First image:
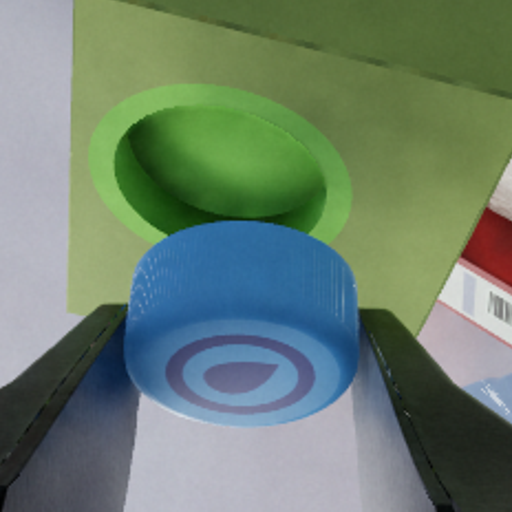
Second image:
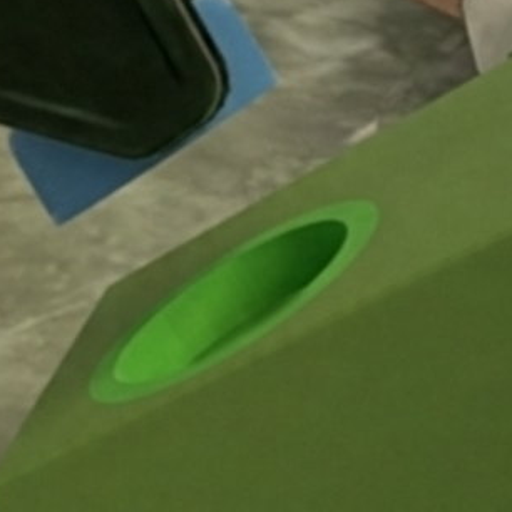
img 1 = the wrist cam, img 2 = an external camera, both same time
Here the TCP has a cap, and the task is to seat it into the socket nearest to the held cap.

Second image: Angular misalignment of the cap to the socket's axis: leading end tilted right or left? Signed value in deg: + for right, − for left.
-2

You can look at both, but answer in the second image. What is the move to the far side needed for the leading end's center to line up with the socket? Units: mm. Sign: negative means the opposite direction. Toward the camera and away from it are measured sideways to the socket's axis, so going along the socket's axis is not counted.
-6.8

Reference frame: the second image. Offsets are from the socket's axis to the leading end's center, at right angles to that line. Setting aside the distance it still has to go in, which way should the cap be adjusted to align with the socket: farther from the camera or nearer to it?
Nearer

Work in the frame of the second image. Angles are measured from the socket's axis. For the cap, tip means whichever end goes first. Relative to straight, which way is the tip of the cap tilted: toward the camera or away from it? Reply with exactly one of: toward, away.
toward

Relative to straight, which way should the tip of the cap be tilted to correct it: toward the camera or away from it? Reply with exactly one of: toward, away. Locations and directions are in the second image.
away

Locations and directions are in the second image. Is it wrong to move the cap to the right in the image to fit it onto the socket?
Yes

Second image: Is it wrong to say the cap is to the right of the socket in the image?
No
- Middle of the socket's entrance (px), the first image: (219, 185)
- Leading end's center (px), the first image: (245, 293)
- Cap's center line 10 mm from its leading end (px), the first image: (242, 351)
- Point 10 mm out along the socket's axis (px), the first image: (206, 233)
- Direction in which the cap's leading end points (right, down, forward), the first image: [0.00, -0.75, 0.66]
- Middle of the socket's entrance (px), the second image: (226, 300)
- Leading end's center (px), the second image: (165, 155)
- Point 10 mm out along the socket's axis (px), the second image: (184, 236)
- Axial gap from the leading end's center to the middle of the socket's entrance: 18.7 mm
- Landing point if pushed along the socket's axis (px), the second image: (243, 273)
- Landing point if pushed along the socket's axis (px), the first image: (265, 200)

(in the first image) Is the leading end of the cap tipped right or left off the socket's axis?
Left

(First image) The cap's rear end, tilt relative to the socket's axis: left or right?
Right
